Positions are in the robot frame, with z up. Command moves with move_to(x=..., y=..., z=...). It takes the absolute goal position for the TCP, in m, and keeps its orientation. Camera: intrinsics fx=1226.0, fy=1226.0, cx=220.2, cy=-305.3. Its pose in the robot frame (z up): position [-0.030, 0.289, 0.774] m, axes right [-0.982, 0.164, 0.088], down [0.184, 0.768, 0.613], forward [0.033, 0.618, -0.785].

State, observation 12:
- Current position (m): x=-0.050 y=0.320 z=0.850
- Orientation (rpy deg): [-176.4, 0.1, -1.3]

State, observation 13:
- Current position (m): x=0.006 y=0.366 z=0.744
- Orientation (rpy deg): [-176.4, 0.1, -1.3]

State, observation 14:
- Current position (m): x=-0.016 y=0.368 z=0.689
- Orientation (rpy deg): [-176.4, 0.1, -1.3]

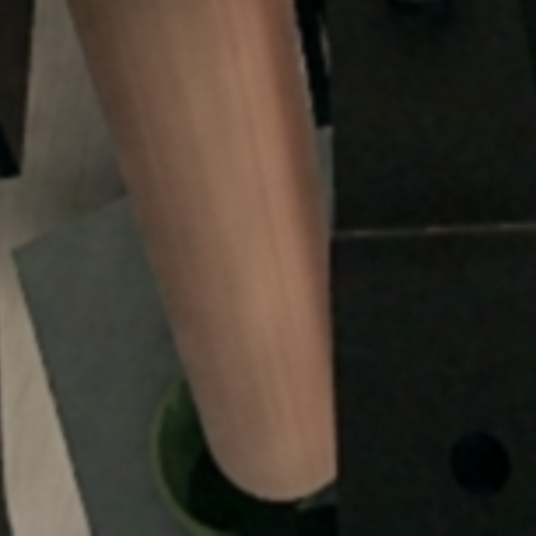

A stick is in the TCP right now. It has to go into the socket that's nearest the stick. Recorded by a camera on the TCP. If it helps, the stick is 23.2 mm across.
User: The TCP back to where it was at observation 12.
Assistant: move_to(x=-0.050, y=0.320, z=0.850)
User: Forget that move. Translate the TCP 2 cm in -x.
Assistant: move_to(x=-0.036, y=0.368, z=0.689)
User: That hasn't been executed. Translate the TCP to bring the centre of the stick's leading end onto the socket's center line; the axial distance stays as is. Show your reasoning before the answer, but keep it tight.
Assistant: Now at x=-0.016 y=0.368 z=0.689
Move by x=0.007 y=0.000 z=0.000
x: -0.016 + 0.007 = -0.009
y: 0.368 + 0.000 = 0.368
z: 0.689 + 0.000 = 0.689
So: move_to(x=-0.009, y=0.368, z=0.689)
